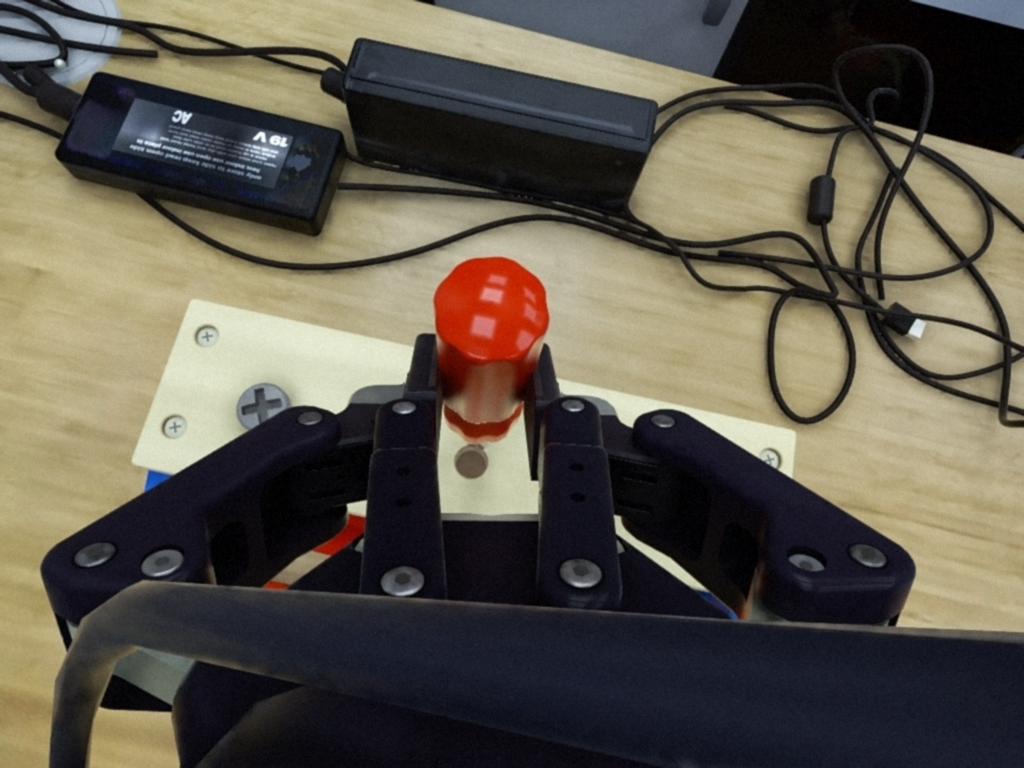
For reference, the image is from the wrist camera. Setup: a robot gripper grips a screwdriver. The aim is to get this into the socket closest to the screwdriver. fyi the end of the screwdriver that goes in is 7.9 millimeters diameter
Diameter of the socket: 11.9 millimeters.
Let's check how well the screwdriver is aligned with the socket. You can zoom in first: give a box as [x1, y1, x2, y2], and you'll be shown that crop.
[390, 390, 520, 520]
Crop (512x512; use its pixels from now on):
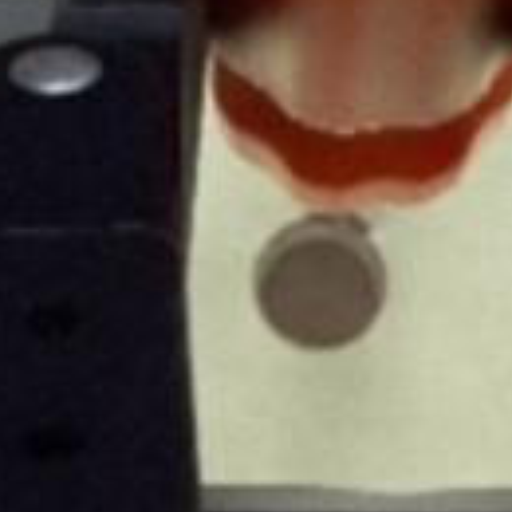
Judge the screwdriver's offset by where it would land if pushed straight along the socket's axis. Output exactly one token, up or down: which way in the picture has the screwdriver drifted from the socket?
up
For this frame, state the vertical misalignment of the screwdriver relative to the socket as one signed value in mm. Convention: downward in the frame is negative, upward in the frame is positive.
+7.1 mm
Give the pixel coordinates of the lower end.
x=346, y=207
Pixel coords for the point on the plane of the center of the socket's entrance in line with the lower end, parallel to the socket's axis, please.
x=346, y=211
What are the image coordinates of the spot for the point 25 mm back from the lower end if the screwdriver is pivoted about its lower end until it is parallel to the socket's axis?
x=352, y=150
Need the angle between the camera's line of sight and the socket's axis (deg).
10
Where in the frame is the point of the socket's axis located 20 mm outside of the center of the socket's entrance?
x=322, y=244
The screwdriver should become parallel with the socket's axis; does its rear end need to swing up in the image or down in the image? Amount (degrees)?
1° down
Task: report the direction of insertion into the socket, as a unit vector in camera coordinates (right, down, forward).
[-0.07, 0.28, 0.96]
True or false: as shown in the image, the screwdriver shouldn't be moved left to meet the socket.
False
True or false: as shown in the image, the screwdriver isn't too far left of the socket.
True
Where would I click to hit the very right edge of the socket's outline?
x=382, y=284
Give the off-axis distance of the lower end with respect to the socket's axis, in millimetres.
7.6
